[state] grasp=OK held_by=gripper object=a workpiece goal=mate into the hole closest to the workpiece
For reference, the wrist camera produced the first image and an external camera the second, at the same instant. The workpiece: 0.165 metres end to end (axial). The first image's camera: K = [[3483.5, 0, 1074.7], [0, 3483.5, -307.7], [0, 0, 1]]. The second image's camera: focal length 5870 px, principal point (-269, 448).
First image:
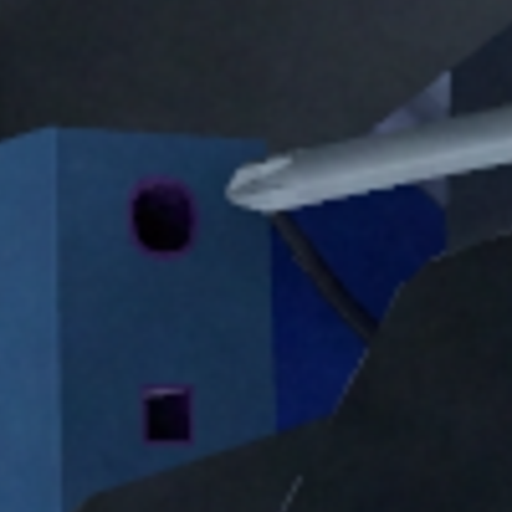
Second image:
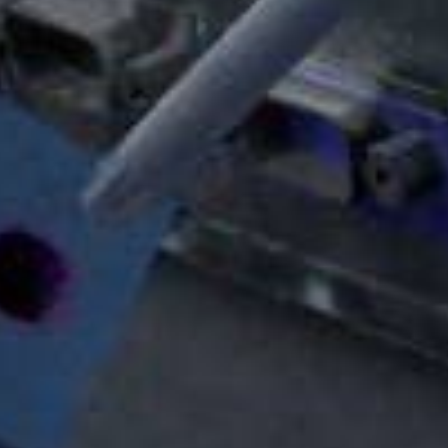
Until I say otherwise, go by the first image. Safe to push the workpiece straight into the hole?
Yes. It's lined up and straight, so guide it straight in.
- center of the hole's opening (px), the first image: (163, 217)
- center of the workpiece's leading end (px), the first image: (232, 192)
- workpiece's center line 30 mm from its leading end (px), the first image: (461, 143)
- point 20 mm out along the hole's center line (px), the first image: (308, 178)
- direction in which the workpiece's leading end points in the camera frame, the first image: [-0.74, 0.22, 0.64]
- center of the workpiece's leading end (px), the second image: (95, 217)
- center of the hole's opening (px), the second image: (22, 276)
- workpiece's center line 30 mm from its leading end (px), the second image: (276, 33)
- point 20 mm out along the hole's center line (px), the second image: (142, 174)
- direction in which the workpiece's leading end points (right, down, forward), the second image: [-0.29, 0.32, 0.90]
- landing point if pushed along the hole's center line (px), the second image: (32, 271)
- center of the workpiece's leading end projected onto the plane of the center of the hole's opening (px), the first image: (156, 212)
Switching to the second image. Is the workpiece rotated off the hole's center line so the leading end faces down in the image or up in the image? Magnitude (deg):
down, 1.9 deg
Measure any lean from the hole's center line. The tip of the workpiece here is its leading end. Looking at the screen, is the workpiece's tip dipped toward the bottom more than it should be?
Yes
